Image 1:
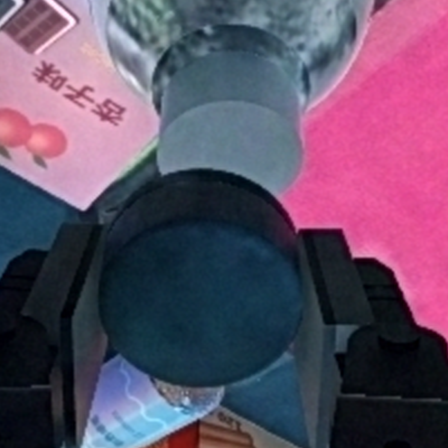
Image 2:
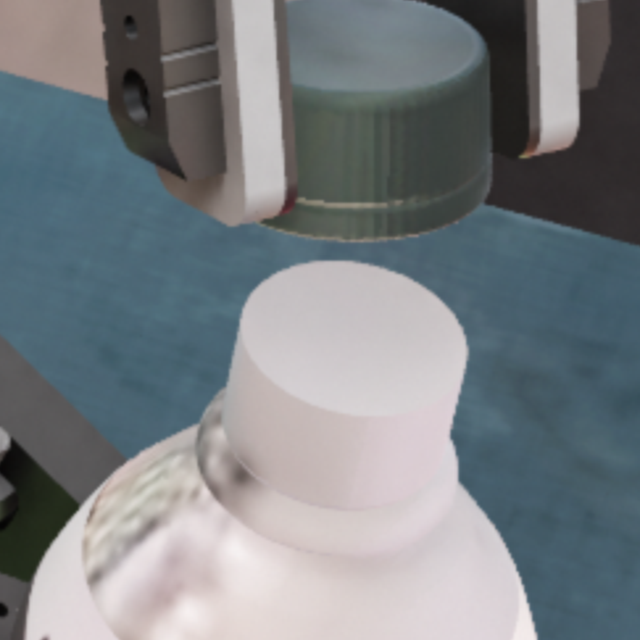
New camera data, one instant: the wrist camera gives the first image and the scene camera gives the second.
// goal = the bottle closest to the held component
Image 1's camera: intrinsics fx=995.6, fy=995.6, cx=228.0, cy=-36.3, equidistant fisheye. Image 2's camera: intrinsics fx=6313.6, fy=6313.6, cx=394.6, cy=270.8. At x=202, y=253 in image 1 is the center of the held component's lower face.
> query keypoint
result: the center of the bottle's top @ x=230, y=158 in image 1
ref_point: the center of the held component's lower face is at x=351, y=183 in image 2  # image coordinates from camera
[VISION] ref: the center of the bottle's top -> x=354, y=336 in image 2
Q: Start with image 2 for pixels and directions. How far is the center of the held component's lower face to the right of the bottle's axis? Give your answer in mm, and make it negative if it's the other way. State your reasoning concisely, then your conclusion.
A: Leading end at x=351, y=183, bottle at x=354, y=336
Gap along the axis ≈ 24.4 mm
Pushed straight on, it lands at x=318, y=342
Its miss has a component of 33.7 px to the left
Scale that way ≈ 8.55 px/mm
Offset = 33.7 / 8.55 = 3.9 mm
Answer: -3.9
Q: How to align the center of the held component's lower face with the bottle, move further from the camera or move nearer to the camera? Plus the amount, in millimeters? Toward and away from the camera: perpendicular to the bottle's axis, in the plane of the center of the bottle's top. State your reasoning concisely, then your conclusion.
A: Image 2: leading end at x=351, y=183, bottle at x=354, y=336
Image 1: leading end at x=202, y=253, bottle at x=230, y=158
Let g be the gap along the axis, d the offset away from image 2's camera, and s the offset to the right in image 2
s ≈ -3.9 mm
In image 2 it looks 17.1 mm out along the axis: 0.76 g + 0.65 d = 17.1
In image 1 it looks 15.7 mm out along the axis: 0.66 g - 0.59 d + 0.46 s = 15.7
Solving: g = 24.5 mm, d = -2.3 mm
Answer: further, 2.3 mm
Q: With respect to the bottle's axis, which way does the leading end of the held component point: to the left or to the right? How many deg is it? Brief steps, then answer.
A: Leading end at x=351, y=183
10 mm back along its center line: x=353, y=104
If it were straight, that would be at x=365, y=116
The difference has a component of 14.9 px to the left
At about 8.81 px/mm, that's 14.9 / 8.81 = 1.7 mm
Its rear end leans asin(1.7 / 10) = 10° that way, so its leading end points to the right
Answer: right, 10°
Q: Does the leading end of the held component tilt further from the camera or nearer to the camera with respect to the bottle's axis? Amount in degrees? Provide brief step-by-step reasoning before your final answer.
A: If it were straight, the held component would be seen about 51° from end-on
It's seen about 65° from end-on
Its rear end leans 65 - 51 = 14° further from the camera, so its leading end points nearer to the camera
Answer: nearer, 14°
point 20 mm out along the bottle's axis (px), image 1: x=230, y=237
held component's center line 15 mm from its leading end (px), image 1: x=200, y=303
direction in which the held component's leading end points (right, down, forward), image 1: [-0.01, -0.24, 0.97]
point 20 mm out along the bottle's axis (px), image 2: x=381, y=207
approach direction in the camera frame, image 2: [-0.16, 0.75, 0.64]
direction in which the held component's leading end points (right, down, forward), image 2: [-0.02, 0.90, 0.44]
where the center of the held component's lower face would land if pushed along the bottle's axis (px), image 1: x=205, y=155
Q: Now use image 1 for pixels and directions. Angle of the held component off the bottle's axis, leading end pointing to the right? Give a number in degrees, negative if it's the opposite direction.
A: 0
